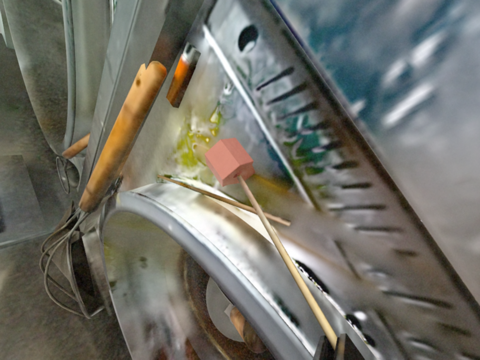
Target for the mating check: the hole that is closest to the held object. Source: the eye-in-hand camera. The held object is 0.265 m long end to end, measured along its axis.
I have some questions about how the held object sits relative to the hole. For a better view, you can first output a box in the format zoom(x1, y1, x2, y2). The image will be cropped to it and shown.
zoom(200, 120, 300, 220)
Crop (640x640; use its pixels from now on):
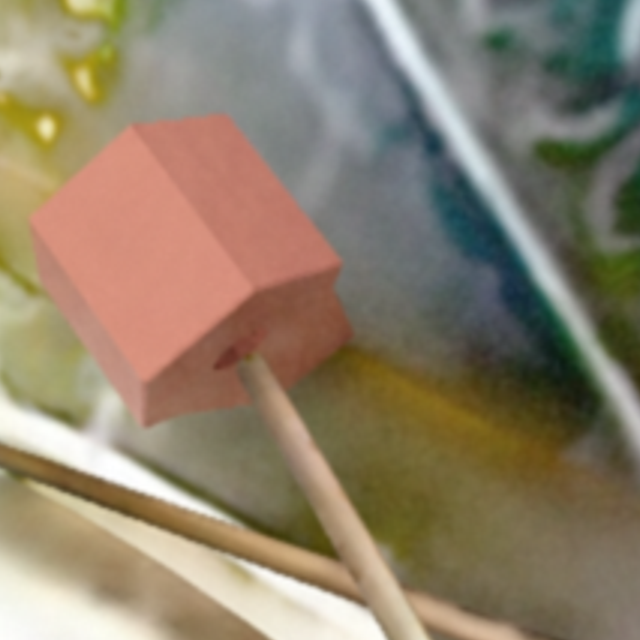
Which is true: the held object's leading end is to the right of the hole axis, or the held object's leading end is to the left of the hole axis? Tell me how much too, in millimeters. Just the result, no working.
0 mm
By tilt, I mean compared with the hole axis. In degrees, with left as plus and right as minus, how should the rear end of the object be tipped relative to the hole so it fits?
-5.6°
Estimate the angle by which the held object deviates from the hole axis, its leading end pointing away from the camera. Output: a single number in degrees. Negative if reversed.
+11.0
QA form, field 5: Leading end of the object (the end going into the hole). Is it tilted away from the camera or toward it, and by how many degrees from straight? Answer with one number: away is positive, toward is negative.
11.0°
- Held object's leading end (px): (247, 359)
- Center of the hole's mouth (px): (241, 349)
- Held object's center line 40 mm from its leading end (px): (384, 595)
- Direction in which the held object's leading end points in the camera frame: [-0.45, -0.79, 0.41]
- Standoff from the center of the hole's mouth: 2 mm
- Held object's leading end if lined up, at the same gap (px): (247, 358)
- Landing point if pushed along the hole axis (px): (240, 350)
